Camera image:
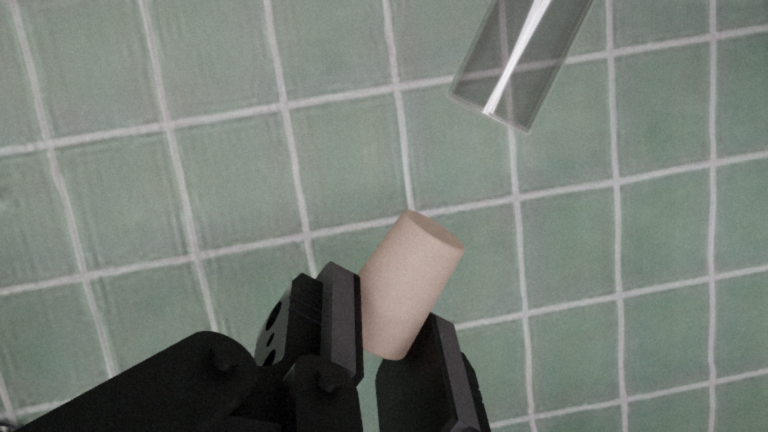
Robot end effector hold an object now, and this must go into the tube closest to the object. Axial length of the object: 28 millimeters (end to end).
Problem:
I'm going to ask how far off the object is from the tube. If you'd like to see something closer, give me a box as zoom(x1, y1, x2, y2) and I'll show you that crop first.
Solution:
zoom(270, 72, 630, 432)
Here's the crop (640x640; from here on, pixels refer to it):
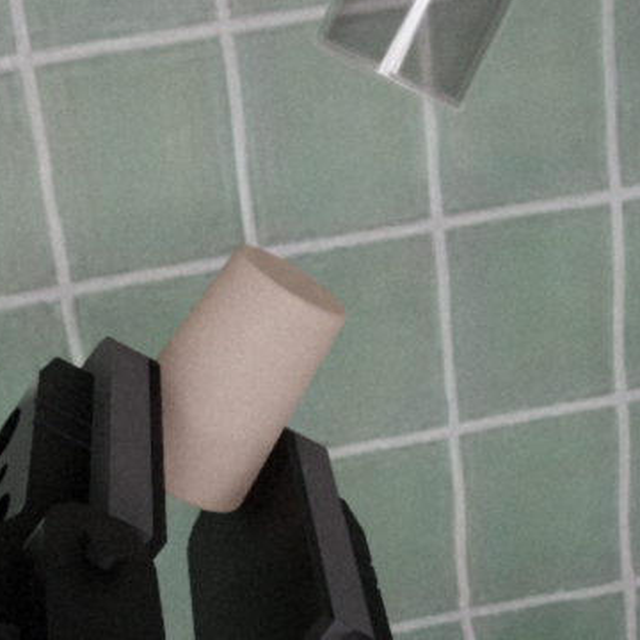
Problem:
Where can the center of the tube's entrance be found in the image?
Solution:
(384, 78)
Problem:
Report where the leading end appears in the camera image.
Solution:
(293, 278)
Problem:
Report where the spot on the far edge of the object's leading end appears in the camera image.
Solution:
(299, 267)
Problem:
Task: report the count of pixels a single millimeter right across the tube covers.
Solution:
8.5
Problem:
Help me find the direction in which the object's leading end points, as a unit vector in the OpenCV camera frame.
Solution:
[0.52, -0.83, -0.21]
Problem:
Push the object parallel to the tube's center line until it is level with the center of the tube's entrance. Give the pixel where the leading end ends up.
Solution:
(388, 81)
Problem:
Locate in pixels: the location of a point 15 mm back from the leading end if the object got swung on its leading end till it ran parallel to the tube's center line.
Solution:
(240, 389)
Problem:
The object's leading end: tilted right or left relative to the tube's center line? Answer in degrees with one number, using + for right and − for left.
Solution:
+7
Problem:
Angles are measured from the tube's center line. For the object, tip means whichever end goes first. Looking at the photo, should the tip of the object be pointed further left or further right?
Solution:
It should be pointed further left.
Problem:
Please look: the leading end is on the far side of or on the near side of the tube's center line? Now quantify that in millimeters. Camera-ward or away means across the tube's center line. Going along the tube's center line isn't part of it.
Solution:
Hard to tell from this view: somewhere between 14.0 mm to the near side and 9.0 mm to the far side. I'd look again from closer, or from another side.
